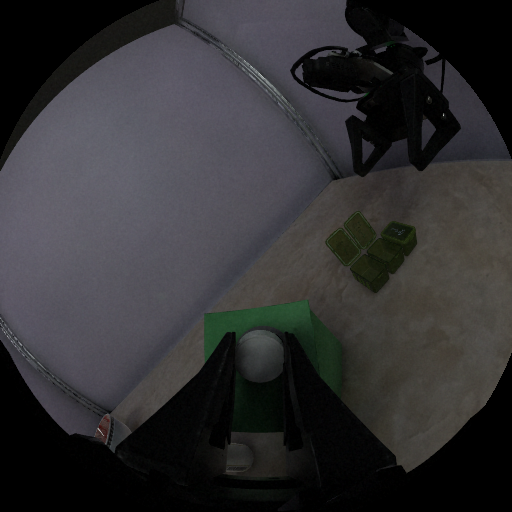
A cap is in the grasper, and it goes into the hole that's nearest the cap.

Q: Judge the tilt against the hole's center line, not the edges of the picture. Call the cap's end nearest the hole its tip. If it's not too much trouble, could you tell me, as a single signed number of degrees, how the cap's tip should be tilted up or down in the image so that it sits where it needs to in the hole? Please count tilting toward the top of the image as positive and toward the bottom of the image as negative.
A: -20°

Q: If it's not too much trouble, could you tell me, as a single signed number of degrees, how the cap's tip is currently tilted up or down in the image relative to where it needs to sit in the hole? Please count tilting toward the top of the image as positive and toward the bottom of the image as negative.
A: +20°

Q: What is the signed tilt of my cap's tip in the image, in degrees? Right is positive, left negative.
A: -10°

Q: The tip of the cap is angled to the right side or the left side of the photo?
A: It is angled to the left side.

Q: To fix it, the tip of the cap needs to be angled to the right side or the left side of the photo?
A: It needs to be angled to the right side.
